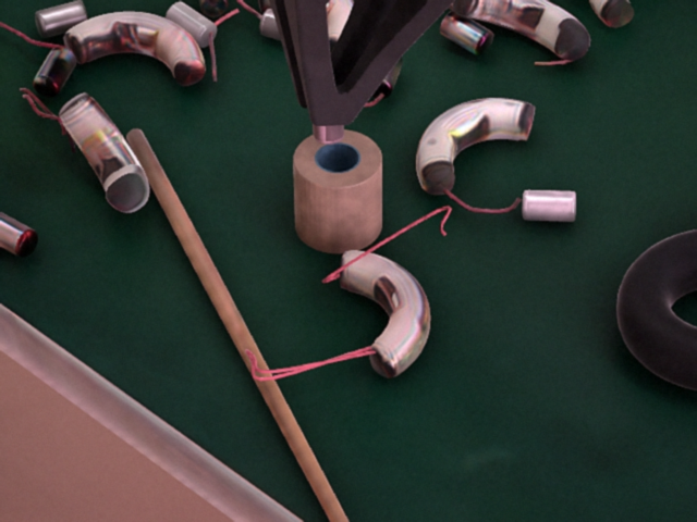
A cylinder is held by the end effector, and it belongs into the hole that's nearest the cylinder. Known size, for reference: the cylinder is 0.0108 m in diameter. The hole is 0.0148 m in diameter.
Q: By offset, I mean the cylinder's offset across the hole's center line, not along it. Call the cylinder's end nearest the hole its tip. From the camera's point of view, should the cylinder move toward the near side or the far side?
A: Toward the far side.

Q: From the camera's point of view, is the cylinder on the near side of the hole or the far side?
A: The near side.

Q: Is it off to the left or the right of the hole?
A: left

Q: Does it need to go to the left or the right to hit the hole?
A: right

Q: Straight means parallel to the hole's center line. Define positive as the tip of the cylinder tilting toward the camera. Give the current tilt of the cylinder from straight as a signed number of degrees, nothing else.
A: 9

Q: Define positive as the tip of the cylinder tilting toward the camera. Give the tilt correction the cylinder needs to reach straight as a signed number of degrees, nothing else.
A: -9

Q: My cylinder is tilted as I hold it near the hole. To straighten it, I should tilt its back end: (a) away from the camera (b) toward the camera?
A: b
